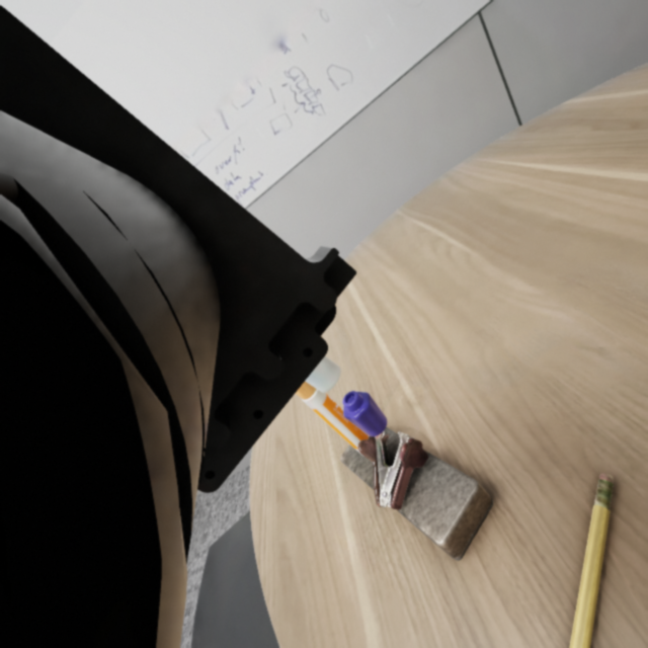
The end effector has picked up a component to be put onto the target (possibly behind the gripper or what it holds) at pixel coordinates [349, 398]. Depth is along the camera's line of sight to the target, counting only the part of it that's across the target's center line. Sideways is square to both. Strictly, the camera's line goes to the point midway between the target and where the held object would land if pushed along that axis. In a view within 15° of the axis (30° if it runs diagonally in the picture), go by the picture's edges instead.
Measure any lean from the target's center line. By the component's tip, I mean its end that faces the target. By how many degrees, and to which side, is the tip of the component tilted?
10° to the right
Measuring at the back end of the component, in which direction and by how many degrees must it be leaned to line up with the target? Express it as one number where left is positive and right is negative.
-10°
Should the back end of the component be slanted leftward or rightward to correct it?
It should be slanted rightward.
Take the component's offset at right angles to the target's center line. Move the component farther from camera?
No
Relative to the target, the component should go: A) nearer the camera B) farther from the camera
A
